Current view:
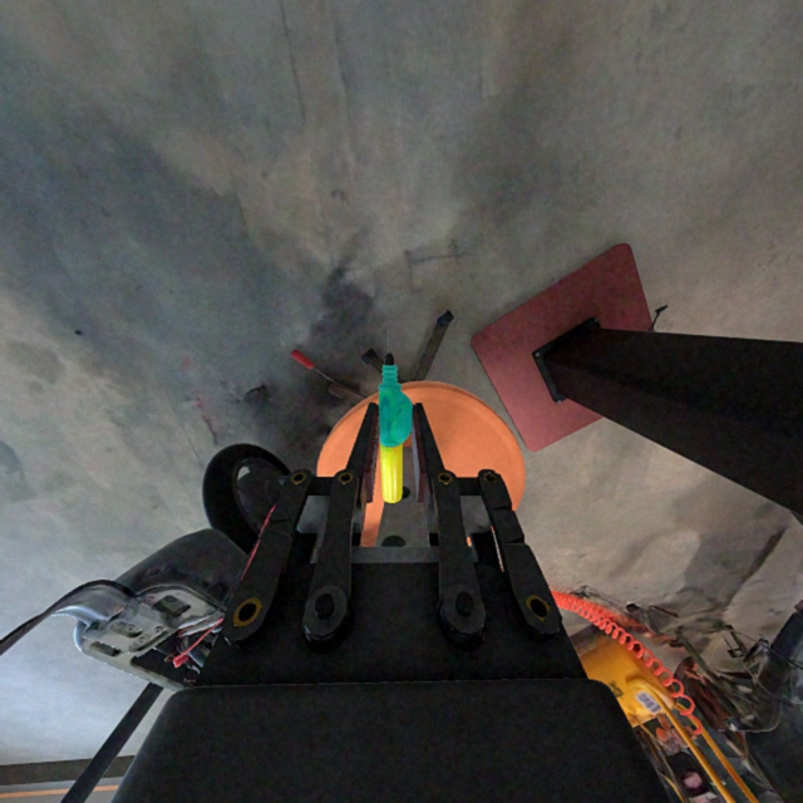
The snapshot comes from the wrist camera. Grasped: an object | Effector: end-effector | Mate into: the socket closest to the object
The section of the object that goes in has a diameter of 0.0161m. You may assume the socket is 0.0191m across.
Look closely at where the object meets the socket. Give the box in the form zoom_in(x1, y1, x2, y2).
zoom_in(280, 410, 480, 610)
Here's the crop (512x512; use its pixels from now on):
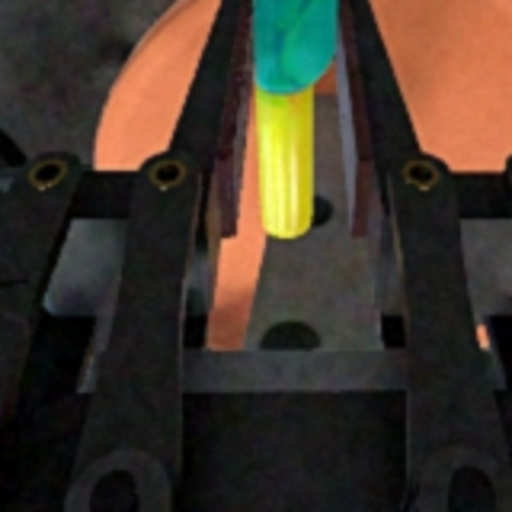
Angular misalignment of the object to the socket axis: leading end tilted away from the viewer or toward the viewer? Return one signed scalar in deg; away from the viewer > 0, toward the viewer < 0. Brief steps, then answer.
Leading end at [287, 228]
50 mm back along its center line: [284, 79]
If it were straight, that would be at [281, 86]
The difference has a component of 6.5 px away from the viewer
At about 1.75 px/mm, that's 6.5 / 1.75 = 3.7 mm
Its rear end leans asin(3.7 / 50) = 4° that way, so its leading end points toward the viewer
Final answer: -4
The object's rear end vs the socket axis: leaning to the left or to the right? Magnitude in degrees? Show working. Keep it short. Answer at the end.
Leading end at [287, 228]
50 mm back along its center line: [284, 79]
If it were straight, that would be at [281, 86]
The difference has a component of 2.7 px to the right
At about 3.49 px/mm, that's 2.7 / 3.49 = 0.8 mm
Its rear end leans asin(0.8 / 50) = 1° that way, so its leading end points to the left
Final answer: right, 1 degree
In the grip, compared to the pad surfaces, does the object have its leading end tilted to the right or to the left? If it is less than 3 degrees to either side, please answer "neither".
neither
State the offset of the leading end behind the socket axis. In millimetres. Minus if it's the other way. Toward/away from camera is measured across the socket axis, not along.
12.6
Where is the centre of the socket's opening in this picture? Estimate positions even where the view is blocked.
[290, 347]
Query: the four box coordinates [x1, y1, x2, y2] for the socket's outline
[259, 320, 321, 376]
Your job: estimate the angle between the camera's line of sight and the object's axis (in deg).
53 degrees
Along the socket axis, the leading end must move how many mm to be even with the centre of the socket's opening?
34.6 mm
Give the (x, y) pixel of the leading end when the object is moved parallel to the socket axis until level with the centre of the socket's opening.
[290, 312]
